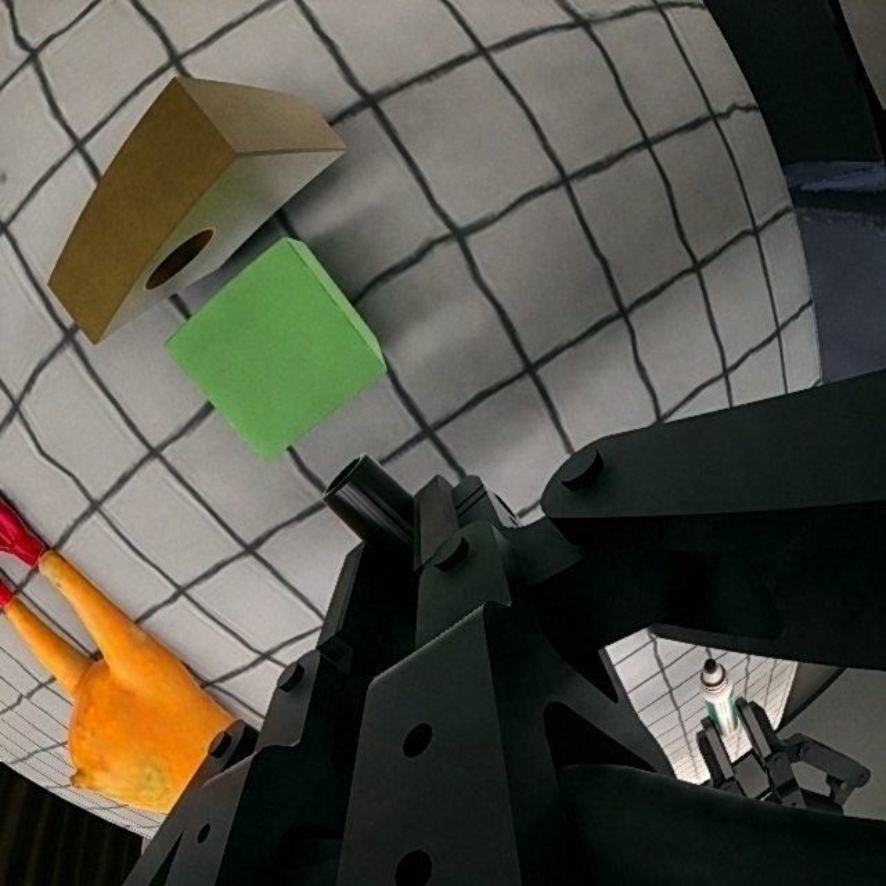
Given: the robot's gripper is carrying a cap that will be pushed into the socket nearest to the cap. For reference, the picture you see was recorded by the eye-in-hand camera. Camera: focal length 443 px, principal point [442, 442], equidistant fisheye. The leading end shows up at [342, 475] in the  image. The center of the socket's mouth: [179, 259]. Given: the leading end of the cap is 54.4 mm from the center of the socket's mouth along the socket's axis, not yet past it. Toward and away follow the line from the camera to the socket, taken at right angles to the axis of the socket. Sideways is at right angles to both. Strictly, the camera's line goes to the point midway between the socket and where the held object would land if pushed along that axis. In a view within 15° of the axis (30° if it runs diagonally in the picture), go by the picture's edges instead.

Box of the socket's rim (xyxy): [145, 229, 213, 289]
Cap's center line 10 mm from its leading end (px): [377, 508]
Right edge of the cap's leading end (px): [365, 451]
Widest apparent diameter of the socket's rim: 89 px
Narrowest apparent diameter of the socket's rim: 19 px
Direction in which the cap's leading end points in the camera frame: [-0.67, -0.70, -0.23]
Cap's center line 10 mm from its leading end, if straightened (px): [373, 506]
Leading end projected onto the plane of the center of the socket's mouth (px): [160, 269]
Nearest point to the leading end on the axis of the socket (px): [350, 457]

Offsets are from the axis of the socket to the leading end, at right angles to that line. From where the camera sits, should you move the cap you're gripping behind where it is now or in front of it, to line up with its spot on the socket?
Behind

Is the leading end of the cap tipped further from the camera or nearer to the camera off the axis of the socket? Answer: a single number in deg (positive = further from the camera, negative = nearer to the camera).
+14

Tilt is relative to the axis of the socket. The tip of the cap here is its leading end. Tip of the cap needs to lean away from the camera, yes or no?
No

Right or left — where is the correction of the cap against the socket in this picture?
Right
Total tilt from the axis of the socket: 14°
